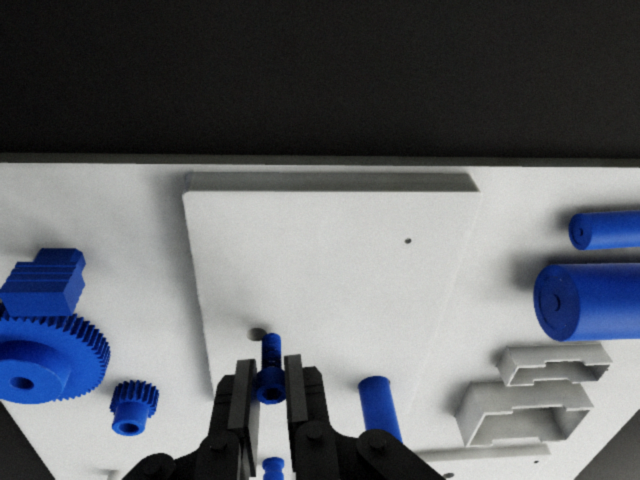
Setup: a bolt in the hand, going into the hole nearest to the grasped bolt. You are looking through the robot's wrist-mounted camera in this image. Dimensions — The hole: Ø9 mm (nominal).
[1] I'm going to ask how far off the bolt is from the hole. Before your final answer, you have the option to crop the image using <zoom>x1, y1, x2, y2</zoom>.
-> <zoom>220, 300, 340, 420</zoom>
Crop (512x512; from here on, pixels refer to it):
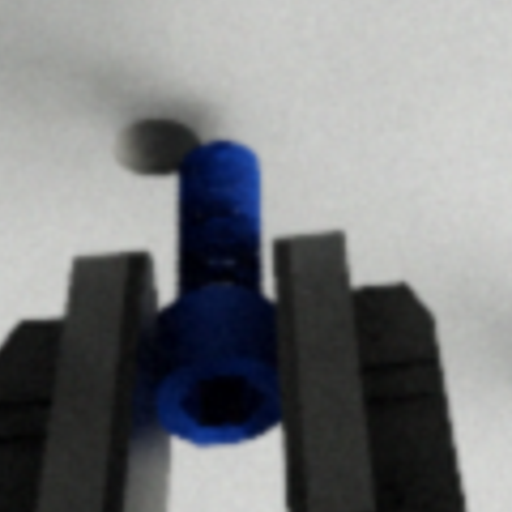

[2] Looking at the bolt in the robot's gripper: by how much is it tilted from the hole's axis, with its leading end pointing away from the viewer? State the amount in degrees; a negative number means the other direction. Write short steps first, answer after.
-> If it were straight, the bolt would be seen about 52° from end-on
It's seen about 47° from end-on
Its rear end leans 52 - 47 = 5° toward the viewer, so its leading end points away from the viewer
So: 5

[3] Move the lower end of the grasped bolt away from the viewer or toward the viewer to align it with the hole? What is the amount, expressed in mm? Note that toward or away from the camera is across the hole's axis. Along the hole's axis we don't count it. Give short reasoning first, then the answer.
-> Leading end at [218, 167], hole at [155, 149]
Gap along the axis ≈ 4.3 mm
Pushed straight in, it lands at [218, 134]
Its miss has a component of 13.6 px toward the viewer
Scale that way ≈ 6.25 px/mm
Offset = 13.6 / 6.25 = 2.2 mm
So: away, 2.2 mm

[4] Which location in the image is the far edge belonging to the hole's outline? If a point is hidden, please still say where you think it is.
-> [155, 176]

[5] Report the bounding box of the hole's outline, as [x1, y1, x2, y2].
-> [111, 120, 199, 176]

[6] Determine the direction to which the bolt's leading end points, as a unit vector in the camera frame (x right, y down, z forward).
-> [-0.10, -0.56, 0.82]

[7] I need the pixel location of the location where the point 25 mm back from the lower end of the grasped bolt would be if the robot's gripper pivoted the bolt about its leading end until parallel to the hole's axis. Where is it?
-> [219, 388]
